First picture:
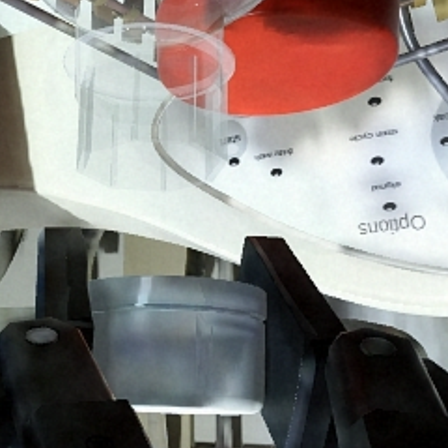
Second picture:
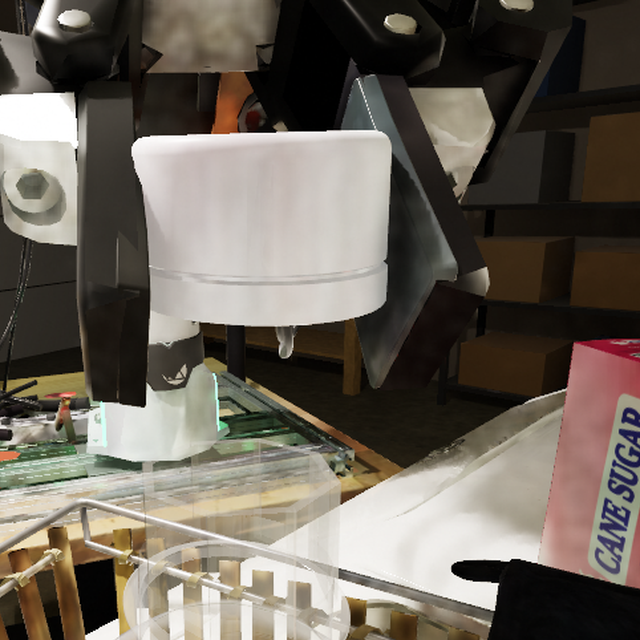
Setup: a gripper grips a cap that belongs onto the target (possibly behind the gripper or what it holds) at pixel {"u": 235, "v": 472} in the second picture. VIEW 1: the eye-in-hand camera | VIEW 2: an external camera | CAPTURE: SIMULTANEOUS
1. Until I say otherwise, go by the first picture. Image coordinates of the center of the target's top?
(149, 167)
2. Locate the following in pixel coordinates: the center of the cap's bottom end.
(169, 291)
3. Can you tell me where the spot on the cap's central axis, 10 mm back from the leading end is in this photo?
(168, 351)
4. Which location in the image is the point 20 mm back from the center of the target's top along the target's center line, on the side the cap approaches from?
(146, 278)
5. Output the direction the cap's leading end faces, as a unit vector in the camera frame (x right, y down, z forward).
[0.05, -0.98, 0.18]
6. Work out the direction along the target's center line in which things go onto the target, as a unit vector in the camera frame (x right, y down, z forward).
[0.06, -0.97, 0.26]
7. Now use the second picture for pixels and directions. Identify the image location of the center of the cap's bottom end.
(255, 295)
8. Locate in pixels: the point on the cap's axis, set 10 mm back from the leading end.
(256, 215)
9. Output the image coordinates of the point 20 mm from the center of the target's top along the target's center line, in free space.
(233, 322)
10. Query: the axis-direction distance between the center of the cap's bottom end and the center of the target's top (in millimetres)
23 mm
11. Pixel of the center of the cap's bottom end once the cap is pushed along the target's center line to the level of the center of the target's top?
(256, 461)
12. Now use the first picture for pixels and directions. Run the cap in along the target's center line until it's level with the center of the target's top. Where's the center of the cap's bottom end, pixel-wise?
(172, 161)
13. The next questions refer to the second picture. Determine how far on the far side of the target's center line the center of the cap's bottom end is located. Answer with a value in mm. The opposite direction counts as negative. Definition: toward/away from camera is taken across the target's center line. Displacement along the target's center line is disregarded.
+4
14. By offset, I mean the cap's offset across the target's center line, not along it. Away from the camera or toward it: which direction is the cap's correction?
Toward the camera.
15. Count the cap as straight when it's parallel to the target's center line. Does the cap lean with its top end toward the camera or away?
toward
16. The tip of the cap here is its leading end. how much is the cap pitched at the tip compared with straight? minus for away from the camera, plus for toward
-4.2°
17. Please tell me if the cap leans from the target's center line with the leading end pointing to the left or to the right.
Left
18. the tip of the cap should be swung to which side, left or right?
right
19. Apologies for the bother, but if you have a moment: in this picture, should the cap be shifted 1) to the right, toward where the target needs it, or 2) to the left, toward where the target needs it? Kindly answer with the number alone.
2
